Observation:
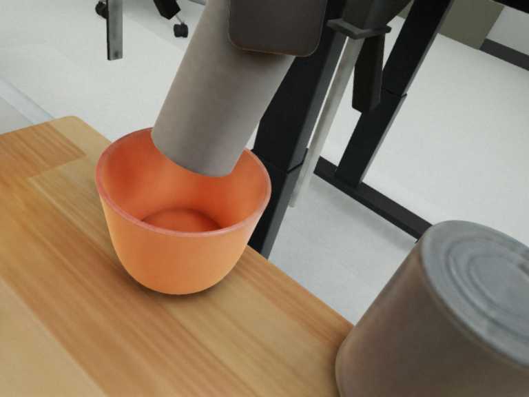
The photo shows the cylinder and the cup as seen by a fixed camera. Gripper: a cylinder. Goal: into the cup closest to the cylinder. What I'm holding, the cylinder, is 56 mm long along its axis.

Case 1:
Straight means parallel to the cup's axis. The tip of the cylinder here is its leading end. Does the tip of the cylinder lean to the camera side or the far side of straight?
It leans to the camera side, by 10°.
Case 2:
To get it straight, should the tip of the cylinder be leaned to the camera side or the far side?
Lean it 10° to the far side.
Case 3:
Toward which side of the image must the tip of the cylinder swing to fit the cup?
Right
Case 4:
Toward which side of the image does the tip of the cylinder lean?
Left
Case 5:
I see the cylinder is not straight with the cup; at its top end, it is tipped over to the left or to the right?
It is tipped to the right.
